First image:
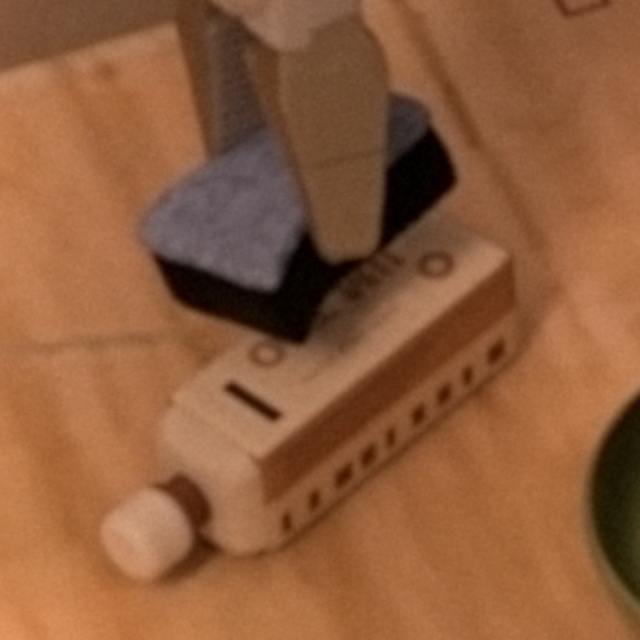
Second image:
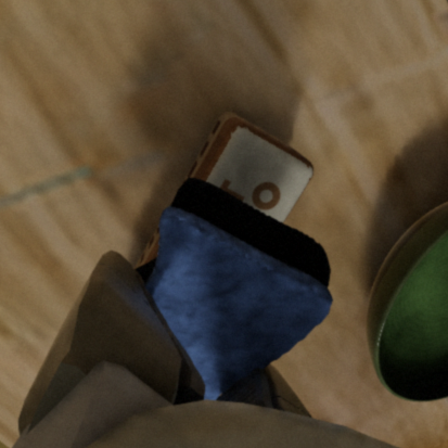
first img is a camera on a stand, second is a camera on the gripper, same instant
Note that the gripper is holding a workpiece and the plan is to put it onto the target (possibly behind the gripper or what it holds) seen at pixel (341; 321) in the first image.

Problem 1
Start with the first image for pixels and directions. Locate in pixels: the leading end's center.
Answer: (316, 240)

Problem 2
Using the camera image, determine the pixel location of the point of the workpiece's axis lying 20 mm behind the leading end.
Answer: (299, 207)

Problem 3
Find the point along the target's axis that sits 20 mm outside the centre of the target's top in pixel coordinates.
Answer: (338, 287)

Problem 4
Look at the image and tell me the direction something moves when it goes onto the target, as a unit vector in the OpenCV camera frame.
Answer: [0.03, 0.69, 0.72]

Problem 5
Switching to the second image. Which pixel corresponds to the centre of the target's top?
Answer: (211, 259)

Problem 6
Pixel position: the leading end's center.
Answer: (201, 288)

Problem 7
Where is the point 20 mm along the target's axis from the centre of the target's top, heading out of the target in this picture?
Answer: (214, 276)

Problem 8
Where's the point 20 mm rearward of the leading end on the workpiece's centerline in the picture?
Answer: (191, 312)

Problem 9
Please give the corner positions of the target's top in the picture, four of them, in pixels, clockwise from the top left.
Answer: (239, 128), (314, 171), (188, 359), (120, 331)

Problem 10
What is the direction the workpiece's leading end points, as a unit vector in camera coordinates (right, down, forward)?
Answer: [0.26, -0.33, 0.91]

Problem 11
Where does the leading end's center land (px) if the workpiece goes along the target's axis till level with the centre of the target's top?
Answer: (196, 252)

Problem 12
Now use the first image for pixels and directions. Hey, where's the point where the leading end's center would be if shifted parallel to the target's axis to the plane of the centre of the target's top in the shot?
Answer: (323, 309)

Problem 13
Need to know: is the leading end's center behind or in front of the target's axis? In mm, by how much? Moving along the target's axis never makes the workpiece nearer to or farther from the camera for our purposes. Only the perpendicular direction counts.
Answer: 7.6 mm behind

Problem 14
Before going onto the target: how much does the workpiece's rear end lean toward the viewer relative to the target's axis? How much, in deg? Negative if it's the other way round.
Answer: -3

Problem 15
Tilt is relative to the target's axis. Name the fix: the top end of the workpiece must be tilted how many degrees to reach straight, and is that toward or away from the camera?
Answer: 3 degrees toward the camera

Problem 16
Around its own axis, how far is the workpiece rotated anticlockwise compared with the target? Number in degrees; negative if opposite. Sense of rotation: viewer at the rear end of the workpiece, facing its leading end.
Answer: 1

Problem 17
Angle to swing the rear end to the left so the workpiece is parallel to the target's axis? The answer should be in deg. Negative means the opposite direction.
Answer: -16

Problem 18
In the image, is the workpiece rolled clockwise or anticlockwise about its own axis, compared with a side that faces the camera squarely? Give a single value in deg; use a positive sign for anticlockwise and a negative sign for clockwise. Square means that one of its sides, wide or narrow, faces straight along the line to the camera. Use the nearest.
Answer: 28

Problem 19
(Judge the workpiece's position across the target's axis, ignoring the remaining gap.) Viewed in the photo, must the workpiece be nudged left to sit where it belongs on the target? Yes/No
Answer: No

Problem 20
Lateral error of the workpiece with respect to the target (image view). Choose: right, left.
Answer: Left

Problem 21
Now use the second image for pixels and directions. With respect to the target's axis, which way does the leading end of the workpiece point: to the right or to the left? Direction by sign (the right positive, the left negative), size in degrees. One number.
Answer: 16

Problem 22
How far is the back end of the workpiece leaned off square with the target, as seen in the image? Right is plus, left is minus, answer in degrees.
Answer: -16°
